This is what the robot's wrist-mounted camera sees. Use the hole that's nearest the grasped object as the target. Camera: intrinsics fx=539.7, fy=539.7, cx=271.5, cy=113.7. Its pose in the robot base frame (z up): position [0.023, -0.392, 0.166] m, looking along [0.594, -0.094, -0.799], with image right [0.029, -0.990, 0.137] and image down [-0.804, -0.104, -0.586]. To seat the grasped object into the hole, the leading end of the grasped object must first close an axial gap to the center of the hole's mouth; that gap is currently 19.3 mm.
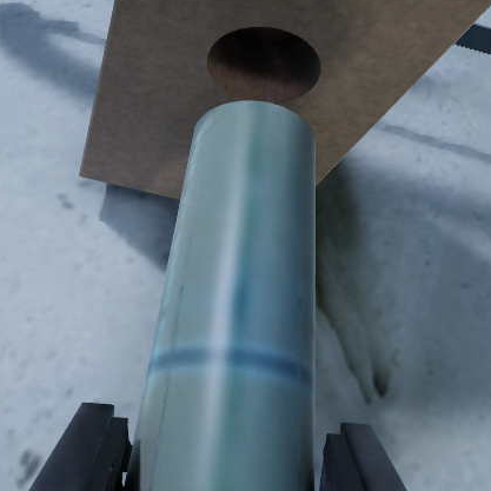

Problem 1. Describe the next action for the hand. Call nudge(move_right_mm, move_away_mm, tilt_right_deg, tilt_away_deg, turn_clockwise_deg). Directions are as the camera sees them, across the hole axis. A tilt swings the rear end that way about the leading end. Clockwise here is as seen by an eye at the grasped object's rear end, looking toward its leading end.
nudge(0.5, 0.2, 0, 5, 0)
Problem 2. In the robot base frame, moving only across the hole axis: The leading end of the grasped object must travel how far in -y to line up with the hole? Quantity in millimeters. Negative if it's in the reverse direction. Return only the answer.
0
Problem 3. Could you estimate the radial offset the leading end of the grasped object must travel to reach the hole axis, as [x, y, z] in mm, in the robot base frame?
[0.0, -0.5, -0.2]
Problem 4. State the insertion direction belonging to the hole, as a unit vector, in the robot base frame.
[1.00, -0.04, 0.00]
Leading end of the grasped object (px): (254, 140)
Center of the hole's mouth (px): (263, 68)
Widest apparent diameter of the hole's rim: 114 px
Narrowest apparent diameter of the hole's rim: 76 px
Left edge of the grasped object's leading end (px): (193, 134)
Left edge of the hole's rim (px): (206, 62)
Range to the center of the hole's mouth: 12.0 cm
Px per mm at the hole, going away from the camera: 3.0
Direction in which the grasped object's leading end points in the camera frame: [0.06, -0.75, 0.66]
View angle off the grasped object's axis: 51 degrees
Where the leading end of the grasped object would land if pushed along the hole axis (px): (261, 67)
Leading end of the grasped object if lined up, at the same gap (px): (256, 141)
